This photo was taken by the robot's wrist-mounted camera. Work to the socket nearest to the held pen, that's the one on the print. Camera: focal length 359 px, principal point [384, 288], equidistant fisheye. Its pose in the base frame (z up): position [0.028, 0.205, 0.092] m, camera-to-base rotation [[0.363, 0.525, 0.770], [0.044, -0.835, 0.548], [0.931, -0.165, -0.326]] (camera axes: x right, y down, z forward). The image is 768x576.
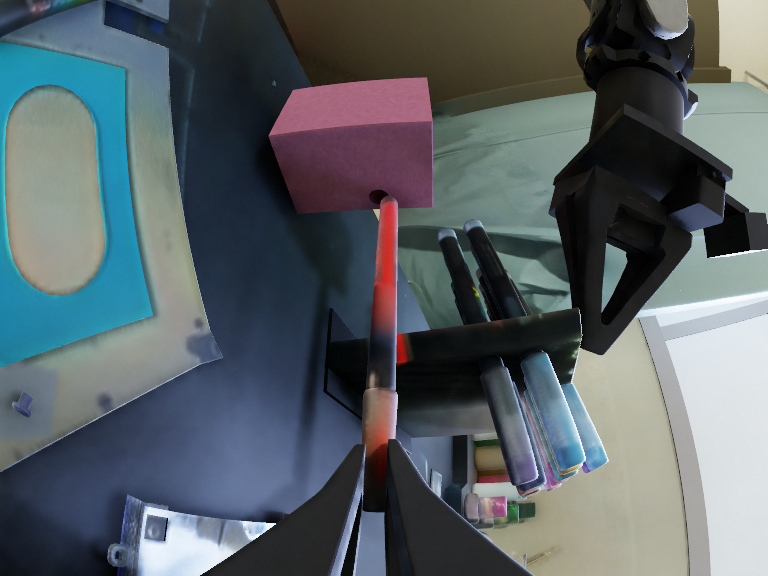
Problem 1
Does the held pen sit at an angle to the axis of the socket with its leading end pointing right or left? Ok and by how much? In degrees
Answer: 0°

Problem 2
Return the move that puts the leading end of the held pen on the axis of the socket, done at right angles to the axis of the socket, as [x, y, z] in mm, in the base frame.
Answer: [-2.2, 0.0, -4.4]

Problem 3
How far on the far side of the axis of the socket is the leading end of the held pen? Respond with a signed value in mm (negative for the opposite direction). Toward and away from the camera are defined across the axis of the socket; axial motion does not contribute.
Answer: 0.3

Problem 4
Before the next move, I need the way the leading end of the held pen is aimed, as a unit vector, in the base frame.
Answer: [-0.01, 1.00, 0.00]

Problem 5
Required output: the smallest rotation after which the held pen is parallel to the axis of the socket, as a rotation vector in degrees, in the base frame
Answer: [0, 0, -1]

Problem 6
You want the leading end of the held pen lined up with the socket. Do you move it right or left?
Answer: left

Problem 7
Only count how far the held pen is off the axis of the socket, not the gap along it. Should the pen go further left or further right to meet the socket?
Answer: left
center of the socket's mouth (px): [378, 197]
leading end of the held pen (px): [389, 200]
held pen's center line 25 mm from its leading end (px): [387, 241]
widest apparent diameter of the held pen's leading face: 16 px
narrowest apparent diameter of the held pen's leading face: 11 px
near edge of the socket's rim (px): [379, 189]
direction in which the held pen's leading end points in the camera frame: [0.04, -0.84, 0.54]
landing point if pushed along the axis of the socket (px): [389, 198]
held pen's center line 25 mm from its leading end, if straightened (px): [387, 240]
